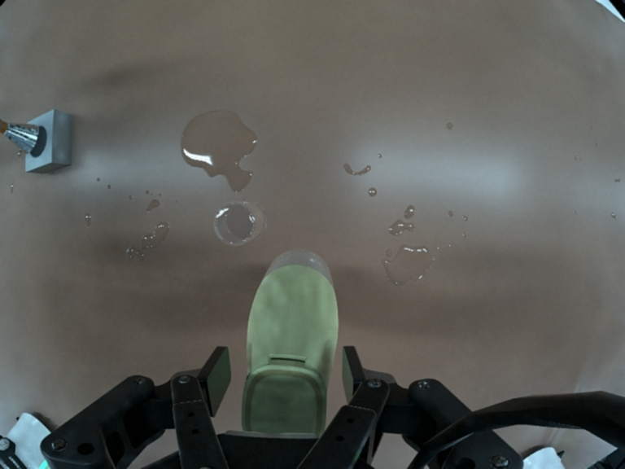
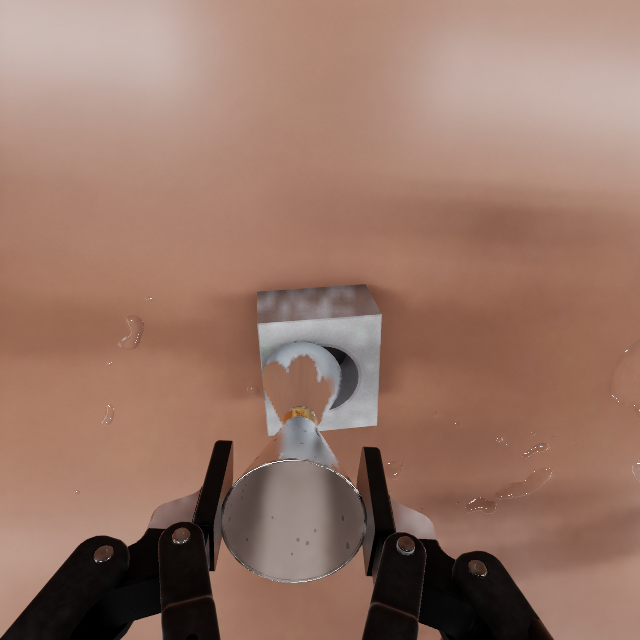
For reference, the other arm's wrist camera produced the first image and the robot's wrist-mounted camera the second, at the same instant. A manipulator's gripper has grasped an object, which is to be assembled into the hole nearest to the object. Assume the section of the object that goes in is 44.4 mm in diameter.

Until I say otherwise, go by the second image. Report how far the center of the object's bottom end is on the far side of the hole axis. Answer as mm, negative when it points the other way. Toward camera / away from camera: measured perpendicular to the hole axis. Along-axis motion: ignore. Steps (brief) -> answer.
The second image: leading end at [302, 379], hole at [319, 380]
The first image: leading end at [31, 139], hole at [37, 141]
Let g be the gap along the axis, d the offset away from the second image's camera, and s the offset to the right in the second image
s ≈ -9.6 mm
In the second image it looks -2.4 mm out along the axis: 0.58 g + 0.82 d + 0.02 s = -2.4
In the first image it looks 11.9 mm out along the axis: 0.8 g - 0.27 d - 0.53 s = 11.9
Solving: g = 6.1 mm, d = -7.0 mm
So: -7.0
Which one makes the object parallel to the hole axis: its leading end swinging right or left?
Left
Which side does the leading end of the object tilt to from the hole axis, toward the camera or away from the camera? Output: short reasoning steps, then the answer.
If it were straight, the object would be seen about 35° from end-on
It's seen about 23° from end-on
Its rear end leans 35 - 23 = 12° toward the camera, so its leading end points away from the camera
So: Away
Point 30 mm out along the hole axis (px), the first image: [22, 139]
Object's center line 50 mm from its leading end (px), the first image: [5, 128]
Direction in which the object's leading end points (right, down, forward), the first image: [0.12, 0.09, 0.99]
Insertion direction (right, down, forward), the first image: [-0.01, -0.10, 0.99]
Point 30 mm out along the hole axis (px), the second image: [326, 413]
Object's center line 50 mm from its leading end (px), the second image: [299, 423]
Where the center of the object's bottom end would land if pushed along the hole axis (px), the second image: [301, 373]
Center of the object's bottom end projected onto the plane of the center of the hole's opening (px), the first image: [33, 139]
